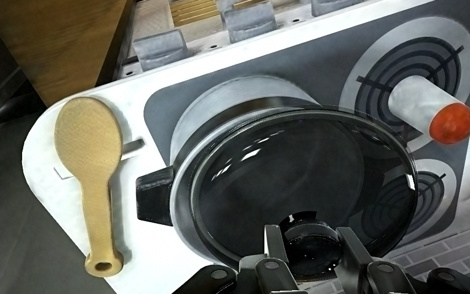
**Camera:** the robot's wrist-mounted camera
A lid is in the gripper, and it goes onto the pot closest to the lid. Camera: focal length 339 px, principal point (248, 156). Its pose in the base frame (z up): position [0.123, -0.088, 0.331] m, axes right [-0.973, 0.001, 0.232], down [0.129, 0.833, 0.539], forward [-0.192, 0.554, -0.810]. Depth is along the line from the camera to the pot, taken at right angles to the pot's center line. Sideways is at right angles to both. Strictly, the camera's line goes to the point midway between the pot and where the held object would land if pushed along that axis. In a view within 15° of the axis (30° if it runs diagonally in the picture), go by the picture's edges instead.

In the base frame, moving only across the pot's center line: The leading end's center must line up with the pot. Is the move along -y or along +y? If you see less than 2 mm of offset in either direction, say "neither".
+y
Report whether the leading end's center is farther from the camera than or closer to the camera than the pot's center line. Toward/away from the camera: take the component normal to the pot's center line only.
closer
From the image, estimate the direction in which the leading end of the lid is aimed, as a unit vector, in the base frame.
[-0.22, -0.06, -0.97]
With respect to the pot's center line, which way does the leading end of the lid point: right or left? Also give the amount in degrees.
13° right
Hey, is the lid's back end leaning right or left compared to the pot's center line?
left
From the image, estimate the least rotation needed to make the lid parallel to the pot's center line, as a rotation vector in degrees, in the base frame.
[4, -13, 0]
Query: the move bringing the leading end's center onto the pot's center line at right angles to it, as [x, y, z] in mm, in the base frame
[7.8, 18.1, 0.0]
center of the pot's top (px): (272, 200)
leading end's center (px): (300, 202)
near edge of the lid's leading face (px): (260, 112)
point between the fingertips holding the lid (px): (305, 244)
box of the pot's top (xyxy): [169, 108, 365, 268]
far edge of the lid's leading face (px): (328, 264)
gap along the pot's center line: 24.6 mm
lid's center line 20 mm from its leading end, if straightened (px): (315, 228)
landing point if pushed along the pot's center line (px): (285, 175)
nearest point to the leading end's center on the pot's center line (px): (284, 228)
